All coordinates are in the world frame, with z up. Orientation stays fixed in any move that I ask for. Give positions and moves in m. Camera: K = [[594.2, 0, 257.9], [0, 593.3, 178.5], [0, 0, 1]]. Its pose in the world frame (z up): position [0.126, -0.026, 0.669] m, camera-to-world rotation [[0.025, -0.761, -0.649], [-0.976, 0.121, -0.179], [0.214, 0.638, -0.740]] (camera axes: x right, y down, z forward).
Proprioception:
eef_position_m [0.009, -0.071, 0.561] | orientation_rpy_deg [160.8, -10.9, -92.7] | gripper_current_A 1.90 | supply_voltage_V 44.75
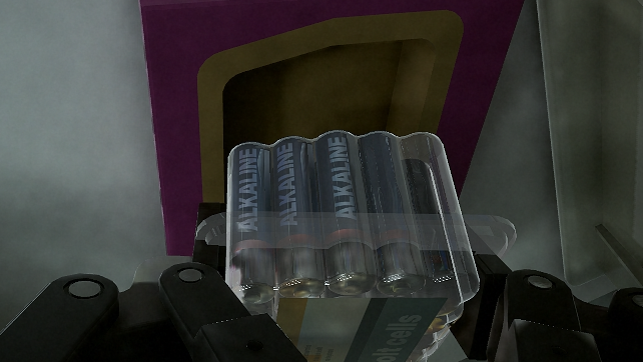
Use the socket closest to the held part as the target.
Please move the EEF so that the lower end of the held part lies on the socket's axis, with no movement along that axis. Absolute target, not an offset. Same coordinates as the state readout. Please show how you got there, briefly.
Now at [0.009, -0.071, 0.561]
Move by [0.008, -0.003, 0.000]
x: 0.009 + 0.008 = 0.017
y: -0.071 - 0.003 = -0.074
z: 0.561 + 0.000 = 0.561
Answer: [0.017, -0.074, 0.561]
